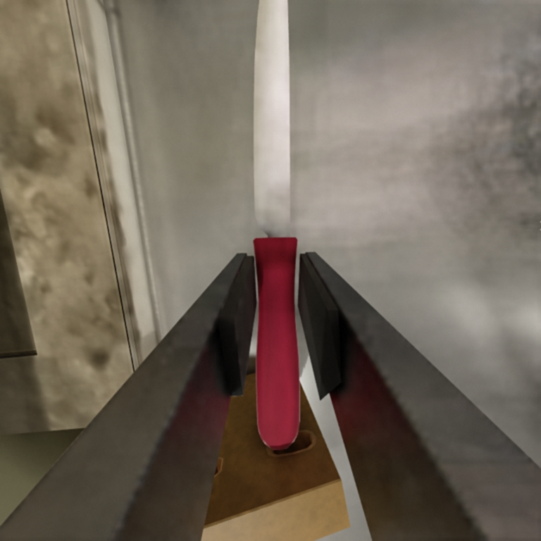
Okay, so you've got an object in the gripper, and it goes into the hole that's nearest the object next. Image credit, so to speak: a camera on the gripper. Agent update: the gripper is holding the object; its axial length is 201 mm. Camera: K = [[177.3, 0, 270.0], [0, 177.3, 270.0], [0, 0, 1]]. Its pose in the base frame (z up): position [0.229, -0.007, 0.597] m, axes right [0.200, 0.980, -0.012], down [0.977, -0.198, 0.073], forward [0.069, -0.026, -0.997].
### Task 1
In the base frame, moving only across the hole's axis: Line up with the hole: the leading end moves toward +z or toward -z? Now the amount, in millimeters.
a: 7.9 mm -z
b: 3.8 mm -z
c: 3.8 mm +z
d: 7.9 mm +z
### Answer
b
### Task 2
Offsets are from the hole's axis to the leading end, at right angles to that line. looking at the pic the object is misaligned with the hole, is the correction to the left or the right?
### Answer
to the right
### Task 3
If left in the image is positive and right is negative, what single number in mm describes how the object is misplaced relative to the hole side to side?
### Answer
+6.1 mm
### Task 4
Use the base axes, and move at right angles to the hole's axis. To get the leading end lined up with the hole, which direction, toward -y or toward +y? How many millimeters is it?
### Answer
5.6 mm +y
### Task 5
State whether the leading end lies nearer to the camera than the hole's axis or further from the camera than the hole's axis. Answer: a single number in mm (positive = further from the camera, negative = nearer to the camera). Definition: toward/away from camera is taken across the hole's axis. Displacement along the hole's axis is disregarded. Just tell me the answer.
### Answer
-3.0
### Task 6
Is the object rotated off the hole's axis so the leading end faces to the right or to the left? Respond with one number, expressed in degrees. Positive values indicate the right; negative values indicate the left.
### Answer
-10
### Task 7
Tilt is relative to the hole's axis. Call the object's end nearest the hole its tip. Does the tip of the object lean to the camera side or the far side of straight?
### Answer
It leans to the far side, by 6°.
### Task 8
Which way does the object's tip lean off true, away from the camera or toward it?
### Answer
Away
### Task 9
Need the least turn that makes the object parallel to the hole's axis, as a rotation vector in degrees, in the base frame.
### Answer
[0, -5, 11]
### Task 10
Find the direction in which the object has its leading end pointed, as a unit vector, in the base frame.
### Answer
[0.98, -0.18, -0.08]
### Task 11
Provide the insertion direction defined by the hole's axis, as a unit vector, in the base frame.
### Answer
[1.00, 0.00, 0.00]
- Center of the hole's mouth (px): x=291, y=442
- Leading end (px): x=279, y=445
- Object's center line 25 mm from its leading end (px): x=278, y=400
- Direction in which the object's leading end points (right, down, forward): [0.02, 0.99, 0.15]
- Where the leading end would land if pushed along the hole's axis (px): x=280, y=452
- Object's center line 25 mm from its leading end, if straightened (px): x=268, y=397
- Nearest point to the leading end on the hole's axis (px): x=289, y=435
